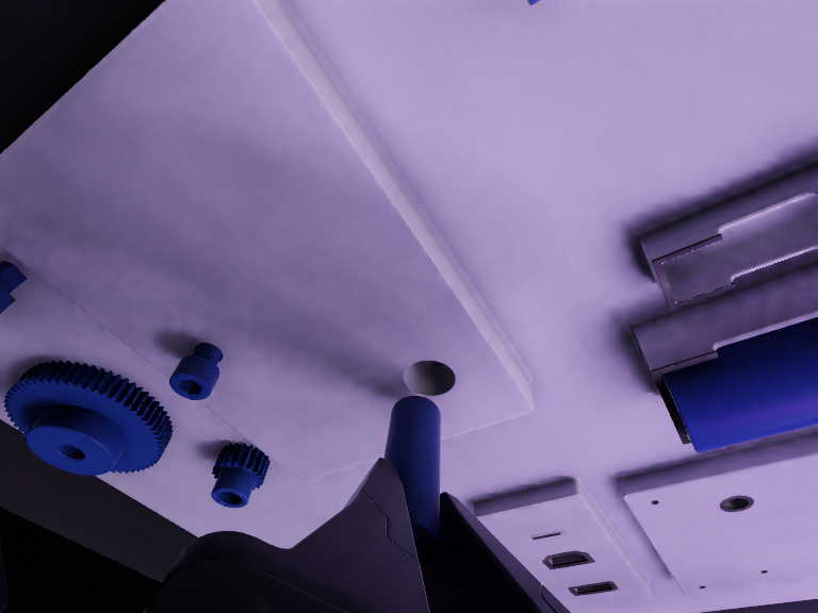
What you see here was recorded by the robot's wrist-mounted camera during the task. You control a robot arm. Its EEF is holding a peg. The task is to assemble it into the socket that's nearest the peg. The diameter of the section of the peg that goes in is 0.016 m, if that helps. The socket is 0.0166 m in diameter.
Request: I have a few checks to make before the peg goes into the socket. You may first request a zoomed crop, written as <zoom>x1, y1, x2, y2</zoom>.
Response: <zoom>260, 260, 580, 580</zoom>
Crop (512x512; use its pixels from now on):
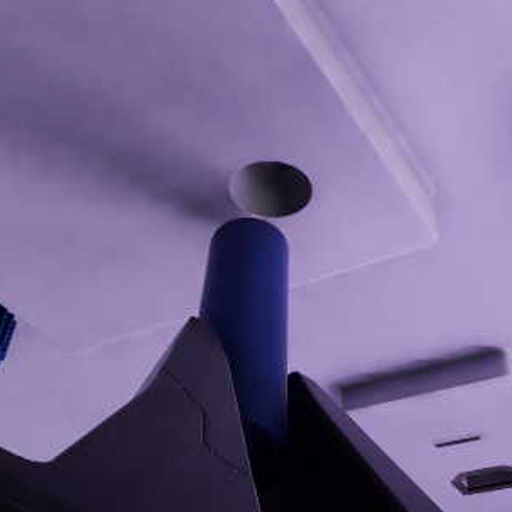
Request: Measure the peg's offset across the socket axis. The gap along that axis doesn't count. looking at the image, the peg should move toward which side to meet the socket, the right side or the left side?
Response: the right side
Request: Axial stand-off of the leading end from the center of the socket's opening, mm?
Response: 10.2 mm
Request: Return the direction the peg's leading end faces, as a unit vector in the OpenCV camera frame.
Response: [0.07, -0.41, 0.91]
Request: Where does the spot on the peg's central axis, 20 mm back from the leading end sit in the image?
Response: (242, 318)
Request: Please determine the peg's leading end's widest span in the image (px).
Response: 79
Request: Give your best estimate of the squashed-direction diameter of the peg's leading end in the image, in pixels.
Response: 65
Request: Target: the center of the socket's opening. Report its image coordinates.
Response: (270, 190)
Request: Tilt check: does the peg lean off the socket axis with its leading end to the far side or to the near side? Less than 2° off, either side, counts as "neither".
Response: far side
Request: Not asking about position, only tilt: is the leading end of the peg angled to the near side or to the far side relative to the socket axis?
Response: far side
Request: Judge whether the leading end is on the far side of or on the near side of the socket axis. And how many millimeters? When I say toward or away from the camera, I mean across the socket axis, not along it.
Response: 6.5 mm to the far side
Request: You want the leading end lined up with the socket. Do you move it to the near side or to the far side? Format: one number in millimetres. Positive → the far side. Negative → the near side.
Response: -6.5
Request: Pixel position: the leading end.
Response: (249, 249)
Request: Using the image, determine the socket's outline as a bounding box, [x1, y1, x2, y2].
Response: [230, 161, 311, 217]
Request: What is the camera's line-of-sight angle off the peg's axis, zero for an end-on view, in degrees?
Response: 37
